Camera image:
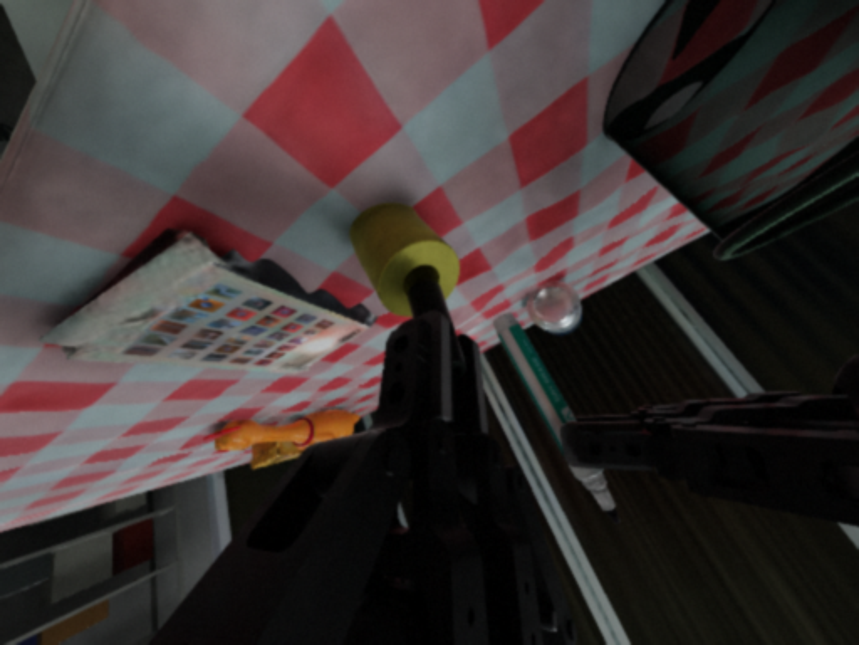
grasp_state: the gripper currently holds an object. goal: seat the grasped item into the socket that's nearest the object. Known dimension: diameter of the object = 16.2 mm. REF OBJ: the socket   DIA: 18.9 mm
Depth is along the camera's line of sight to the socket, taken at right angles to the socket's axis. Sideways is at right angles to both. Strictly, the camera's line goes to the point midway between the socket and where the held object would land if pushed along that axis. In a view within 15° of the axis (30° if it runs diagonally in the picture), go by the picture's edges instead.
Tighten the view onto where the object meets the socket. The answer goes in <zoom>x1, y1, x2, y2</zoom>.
<zoom>310, 190, 480, 360</zoom>
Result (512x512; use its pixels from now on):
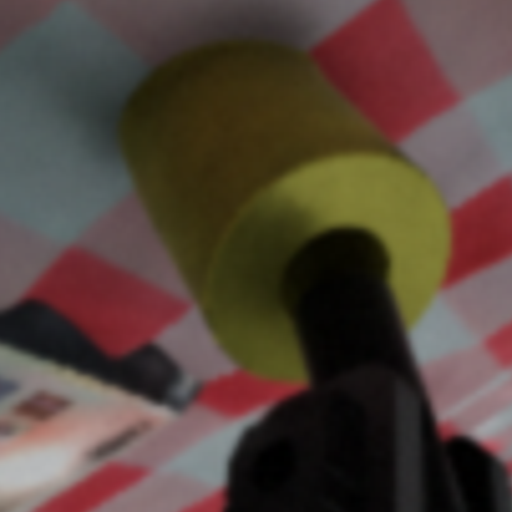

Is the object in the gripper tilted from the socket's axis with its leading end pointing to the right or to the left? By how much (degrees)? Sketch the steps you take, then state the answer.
Leading end at (344, 312)
10 mm back along its center line: (358, 357)
If it were straight, that would be at (373, 351)
The difference has a component of 16.2 px to the left
At about 6.96 px/mm, that's 16.2 / 6.96 = 2.3 mm
Its tail end leans asin(2.3 / 10) = 13° that way, so its leading end points to the right
Answer: 13° right

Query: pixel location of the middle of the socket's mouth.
(335, 279)

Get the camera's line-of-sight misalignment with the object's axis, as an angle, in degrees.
43

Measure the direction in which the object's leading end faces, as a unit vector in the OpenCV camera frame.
[-0.21, -0.72, 0.66]

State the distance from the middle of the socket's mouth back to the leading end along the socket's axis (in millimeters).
7.1

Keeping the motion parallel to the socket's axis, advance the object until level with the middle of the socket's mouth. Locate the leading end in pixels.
(325, 286)
